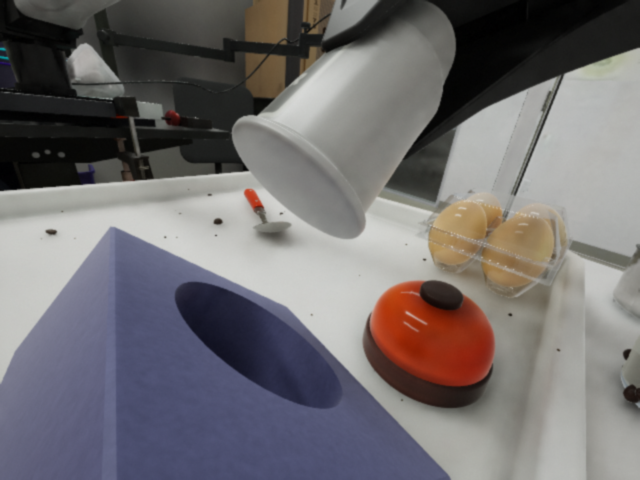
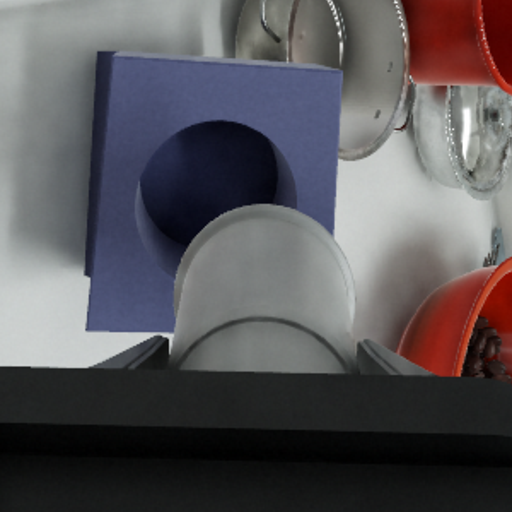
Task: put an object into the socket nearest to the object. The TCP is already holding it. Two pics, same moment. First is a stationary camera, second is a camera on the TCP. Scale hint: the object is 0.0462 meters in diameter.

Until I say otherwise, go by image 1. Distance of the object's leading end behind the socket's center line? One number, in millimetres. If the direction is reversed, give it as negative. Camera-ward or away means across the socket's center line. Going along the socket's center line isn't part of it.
4
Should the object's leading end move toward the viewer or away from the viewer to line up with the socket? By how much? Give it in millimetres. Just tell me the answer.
Toward, 4 mm
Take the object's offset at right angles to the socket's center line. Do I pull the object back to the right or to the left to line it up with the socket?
right
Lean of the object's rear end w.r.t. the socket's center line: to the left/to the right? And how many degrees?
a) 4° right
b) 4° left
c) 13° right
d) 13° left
a
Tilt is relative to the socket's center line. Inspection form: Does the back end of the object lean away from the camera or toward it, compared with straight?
The back end leans 9° away from the camera.
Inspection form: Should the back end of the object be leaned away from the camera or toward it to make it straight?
The back end should be leaned 9° toward the camera.
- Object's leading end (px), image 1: (293, 190)
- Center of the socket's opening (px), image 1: (264, 335)
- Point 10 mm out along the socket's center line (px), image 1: (285, 303)
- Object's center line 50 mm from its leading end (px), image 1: (386, 81)
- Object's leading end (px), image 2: (264, 294)
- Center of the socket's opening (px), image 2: (217, 203)
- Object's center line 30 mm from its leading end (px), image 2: (263, 358)
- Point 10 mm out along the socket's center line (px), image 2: (219, 211)
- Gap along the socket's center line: 37 mm
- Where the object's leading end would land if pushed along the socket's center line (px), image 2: (247, 248)
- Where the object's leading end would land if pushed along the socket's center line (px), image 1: (217, 298)
